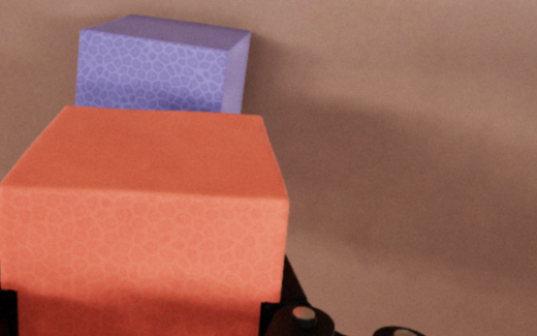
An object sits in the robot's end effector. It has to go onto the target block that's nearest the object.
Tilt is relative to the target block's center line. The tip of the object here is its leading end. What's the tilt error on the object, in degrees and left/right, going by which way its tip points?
12° left
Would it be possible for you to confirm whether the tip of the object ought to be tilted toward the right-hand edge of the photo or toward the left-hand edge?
It ought to be tilted toward the right-hand edge.
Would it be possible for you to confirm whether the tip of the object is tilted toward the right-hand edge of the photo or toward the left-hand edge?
It is tilted toward the left-hand edge.
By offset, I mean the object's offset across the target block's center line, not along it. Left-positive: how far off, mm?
-19 mm
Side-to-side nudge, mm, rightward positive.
-19 mm
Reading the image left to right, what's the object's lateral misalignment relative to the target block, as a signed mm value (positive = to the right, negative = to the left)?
+19 mm
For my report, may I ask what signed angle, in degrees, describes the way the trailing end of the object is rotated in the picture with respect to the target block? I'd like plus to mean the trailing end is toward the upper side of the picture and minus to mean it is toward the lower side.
-2°
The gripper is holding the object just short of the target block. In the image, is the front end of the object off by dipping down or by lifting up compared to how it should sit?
up
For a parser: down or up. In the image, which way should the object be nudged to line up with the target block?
up
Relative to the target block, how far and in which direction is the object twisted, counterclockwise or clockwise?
It's twisted 4° counterclockwise.
